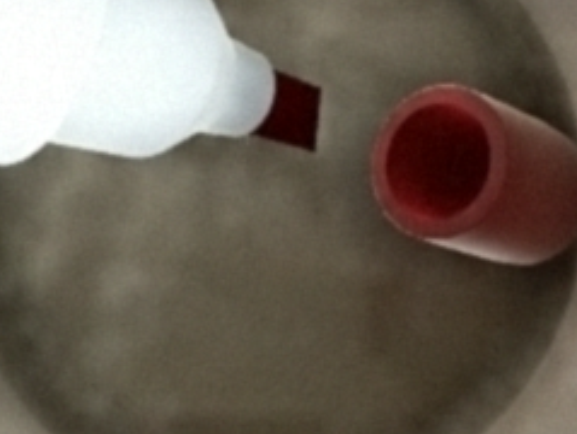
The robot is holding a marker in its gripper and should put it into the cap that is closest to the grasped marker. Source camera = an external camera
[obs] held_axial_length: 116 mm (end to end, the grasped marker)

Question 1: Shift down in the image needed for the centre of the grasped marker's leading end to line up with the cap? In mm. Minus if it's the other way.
-0.6
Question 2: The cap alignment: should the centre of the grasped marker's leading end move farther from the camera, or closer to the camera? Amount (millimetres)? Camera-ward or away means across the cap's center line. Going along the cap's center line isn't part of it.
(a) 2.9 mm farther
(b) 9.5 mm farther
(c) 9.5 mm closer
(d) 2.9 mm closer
a
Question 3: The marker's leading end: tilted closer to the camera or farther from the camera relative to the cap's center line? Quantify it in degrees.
Closer, 2°
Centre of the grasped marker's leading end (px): [307, 123]
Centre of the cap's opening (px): [436, 160]
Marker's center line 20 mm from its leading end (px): [90, 56]
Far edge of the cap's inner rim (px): [389, 144]
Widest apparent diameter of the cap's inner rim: 119 px
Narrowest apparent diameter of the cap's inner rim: 102 px
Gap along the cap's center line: 25.5 mm
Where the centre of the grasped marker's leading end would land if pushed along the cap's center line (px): [457, 174]
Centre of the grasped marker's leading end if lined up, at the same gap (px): [282, 106]
